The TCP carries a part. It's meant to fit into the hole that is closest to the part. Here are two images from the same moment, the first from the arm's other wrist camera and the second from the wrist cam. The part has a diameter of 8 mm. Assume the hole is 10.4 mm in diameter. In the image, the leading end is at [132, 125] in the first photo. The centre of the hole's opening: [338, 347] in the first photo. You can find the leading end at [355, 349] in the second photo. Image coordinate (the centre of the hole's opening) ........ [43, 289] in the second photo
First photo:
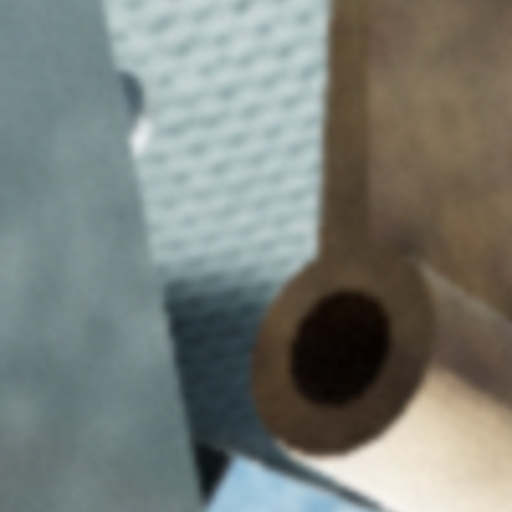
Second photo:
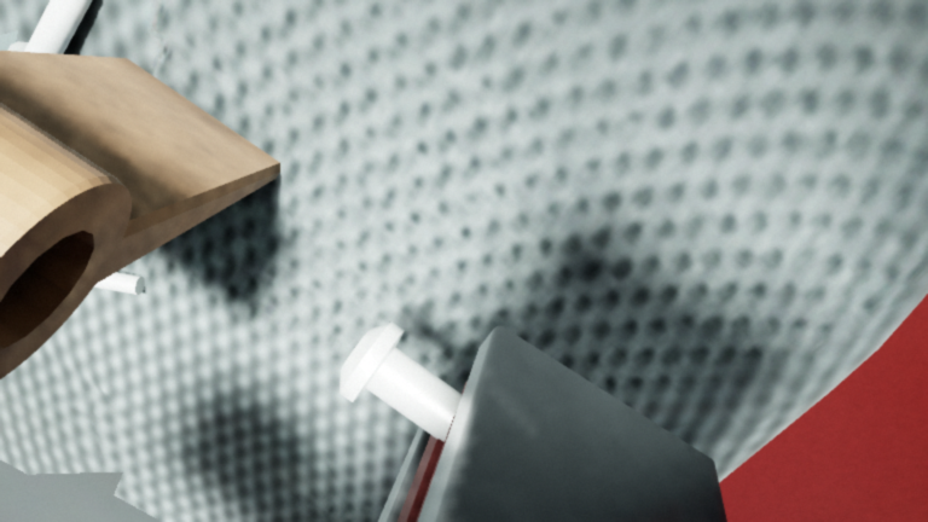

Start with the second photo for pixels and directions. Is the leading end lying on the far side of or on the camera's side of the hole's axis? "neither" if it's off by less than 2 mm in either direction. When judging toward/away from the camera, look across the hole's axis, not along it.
far side

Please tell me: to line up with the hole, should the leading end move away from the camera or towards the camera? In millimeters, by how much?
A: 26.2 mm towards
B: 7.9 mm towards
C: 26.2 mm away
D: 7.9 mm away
B

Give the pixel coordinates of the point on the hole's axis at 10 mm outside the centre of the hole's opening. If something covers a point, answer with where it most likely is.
[163, 364]

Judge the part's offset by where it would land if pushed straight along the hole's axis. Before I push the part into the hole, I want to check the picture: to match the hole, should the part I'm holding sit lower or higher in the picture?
lower

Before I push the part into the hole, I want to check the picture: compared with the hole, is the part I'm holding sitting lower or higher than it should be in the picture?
higher

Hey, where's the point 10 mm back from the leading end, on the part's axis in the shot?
[445, 413]

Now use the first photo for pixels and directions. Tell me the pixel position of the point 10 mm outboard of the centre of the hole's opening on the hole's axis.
[257, 298]

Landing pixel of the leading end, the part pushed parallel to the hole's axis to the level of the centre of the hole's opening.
[304, 235]

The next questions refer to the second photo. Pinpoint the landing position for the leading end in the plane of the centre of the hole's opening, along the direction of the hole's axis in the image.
[146, 213]

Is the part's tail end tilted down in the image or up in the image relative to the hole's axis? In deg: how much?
down, 3.0 degrees

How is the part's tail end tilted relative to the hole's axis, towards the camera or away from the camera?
towards

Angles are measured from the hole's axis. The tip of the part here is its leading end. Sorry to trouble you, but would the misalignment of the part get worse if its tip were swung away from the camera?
Yes

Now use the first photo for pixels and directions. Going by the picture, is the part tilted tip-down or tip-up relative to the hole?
tip-up
